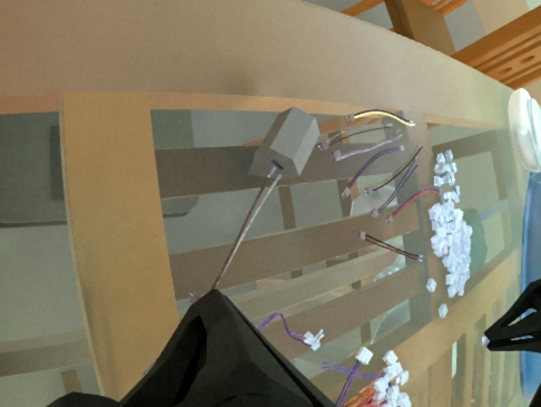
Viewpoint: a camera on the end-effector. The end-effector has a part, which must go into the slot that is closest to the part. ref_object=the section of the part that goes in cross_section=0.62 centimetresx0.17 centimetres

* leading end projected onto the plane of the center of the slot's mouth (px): (280, 166)
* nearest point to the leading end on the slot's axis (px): (274, 168)
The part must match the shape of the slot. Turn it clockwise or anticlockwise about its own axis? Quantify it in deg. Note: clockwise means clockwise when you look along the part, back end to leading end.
Can't tell exactly from this view: somewhere between 11 degrees clockwise and 30 degrees anticlockwise. I'd look again from closer, or from another side.
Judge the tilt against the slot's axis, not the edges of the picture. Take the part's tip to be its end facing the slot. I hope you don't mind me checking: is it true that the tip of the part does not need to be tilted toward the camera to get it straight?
No
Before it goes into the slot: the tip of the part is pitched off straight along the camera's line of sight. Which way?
Away from the lens
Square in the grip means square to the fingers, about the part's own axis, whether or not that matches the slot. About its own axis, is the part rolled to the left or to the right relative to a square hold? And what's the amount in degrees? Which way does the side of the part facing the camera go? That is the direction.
Hard to tell from this view: probably between 19 degrees left and 22 degrees right. A closer look or another angle would help.
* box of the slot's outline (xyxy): [271, 159, 283, 169]
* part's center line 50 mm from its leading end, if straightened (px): (229, 257)
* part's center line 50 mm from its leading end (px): (230, 252)
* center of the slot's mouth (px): (277, 164)
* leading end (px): (277, 170)
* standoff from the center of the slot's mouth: 2.8 mm
